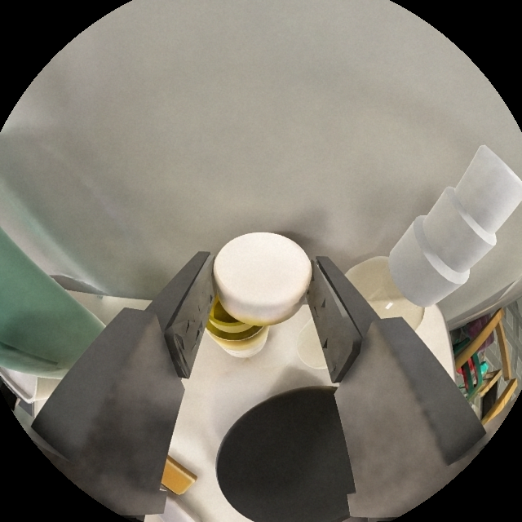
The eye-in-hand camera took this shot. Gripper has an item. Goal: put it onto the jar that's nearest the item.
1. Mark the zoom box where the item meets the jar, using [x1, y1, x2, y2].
[160, 170, 350, 360]
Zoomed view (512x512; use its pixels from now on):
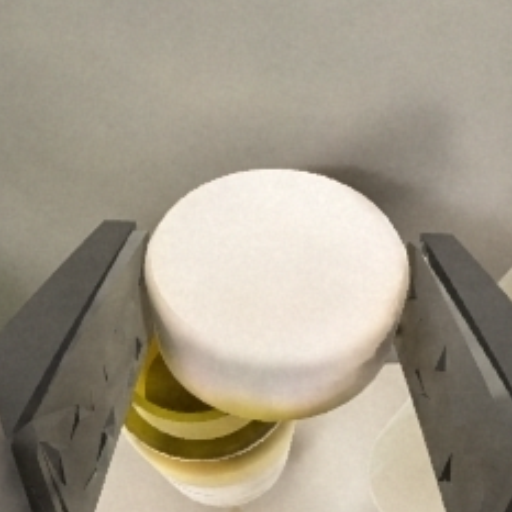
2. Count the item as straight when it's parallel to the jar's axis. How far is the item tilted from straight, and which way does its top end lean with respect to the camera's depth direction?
11 degrees, top end away from the camera
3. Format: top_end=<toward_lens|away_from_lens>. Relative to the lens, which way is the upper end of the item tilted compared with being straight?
top_end=away_from_lens
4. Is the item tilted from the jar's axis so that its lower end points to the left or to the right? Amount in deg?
2 deg left
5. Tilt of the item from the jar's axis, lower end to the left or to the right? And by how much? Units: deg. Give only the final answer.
2 deg left
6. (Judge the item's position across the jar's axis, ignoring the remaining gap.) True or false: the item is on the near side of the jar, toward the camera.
True
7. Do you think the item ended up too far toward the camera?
Yes
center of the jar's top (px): [192, 337]
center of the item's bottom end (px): [274, 319]
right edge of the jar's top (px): [280, 327]
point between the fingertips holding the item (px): [276, 286]
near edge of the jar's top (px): [199, 422]
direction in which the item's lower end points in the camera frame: [-0.03, 0.70, 0.71]
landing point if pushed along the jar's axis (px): [273, 341]
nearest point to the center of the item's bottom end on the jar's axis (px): [186, 315]
